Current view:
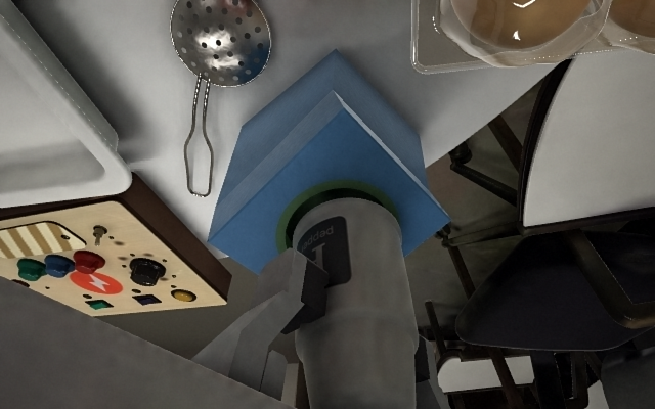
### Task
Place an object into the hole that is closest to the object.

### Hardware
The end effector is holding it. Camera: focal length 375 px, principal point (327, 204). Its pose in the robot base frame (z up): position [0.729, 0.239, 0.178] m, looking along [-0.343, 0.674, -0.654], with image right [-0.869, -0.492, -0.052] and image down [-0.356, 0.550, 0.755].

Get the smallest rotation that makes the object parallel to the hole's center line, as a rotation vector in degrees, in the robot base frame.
[8, -3, -1]
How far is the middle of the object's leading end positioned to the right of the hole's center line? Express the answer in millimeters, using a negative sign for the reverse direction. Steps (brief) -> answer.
Leading end at (346, 241), hole at (339, 235)
Gap along the axis ≈ 5.1 mm
Pushed straight in, it lands at (344, 234)
Its miss has a component of 5.9 px to the right
Scale that way ≈ 2.3 px/mm
Offset = 5.9 / 2.3 = 2.6 mm
Answer: 2.6
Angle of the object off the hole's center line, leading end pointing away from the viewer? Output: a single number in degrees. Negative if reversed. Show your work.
If it were straight, the object would be seen about 37° from end-on
It's seen about 42° from end-on
Its rear end leans 42 - 37 = 5° away from the viewer, so its leading end points toward the viewer
Answer: -5
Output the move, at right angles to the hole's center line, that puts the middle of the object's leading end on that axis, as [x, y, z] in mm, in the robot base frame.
[2.0, 1.5, 0.6]
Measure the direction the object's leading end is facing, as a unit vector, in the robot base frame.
[-0.05, 0.24, -0.97]
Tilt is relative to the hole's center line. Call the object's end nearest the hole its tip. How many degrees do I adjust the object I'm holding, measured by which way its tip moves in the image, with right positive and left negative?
-8°
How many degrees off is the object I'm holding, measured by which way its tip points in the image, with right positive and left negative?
8°
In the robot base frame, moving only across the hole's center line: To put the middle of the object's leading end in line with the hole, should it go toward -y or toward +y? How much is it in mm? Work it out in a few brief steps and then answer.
Move to the right ≈ -2.6 mm, along [-0.73, -0.64, -0.26]
Move away from the viewer ≈ -0.2 mm, along [-0.69, 0.67, 0.27]
y: -2.6 × -0.64 + -0.2 × 0.67 = 1.5 mm
Answer: 1.5 mm +y
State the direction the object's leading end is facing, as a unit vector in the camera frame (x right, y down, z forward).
[-0.02, -0.59, 0.81]
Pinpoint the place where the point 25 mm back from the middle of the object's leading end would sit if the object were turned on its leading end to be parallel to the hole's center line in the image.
(359, 280)
